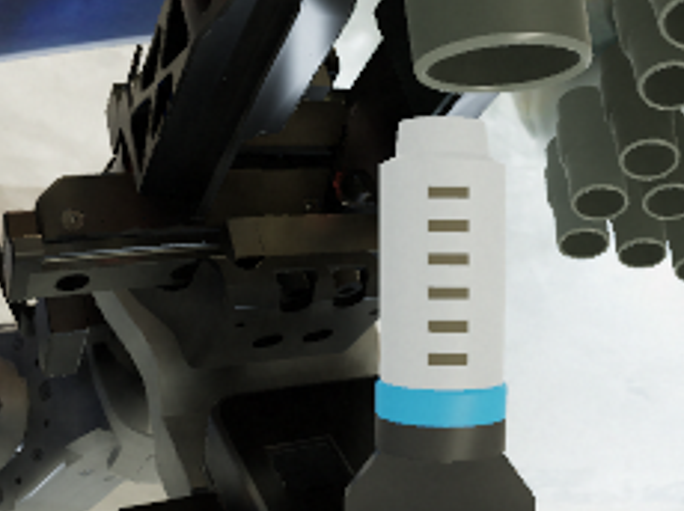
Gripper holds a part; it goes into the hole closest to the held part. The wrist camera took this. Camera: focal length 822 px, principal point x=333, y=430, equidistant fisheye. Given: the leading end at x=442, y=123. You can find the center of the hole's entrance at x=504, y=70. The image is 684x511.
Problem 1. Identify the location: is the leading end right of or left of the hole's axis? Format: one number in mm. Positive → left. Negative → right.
8
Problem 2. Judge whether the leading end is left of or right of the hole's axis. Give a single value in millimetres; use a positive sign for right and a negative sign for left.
-8
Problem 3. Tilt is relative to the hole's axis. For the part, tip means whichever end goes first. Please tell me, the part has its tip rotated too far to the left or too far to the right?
Too far to the right.
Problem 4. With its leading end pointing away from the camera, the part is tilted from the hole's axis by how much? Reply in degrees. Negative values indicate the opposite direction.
-4
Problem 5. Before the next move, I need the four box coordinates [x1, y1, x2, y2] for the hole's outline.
[425, 44, 583, 91]
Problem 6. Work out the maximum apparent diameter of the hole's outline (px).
158 px
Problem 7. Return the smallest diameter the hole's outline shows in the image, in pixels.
44 px
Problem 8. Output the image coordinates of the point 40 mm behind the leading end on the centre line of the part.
x=440, y=461
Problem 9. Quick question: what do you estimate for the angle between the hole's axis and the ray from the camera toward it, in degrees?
73 degrees
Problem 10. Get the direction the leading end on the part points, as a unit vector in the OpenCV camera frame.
[-0.01, -0.98, -0.22]
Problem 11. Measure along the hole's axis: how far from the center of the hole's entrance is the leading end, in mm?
6 mm
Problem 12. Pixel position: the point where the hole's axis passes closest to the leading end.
x=510, y=117
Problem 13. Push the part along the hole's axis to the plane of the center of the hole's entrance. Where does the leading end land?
x=436, y=76
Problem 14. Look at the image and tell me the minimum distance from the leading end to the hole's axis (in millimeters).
8 mm
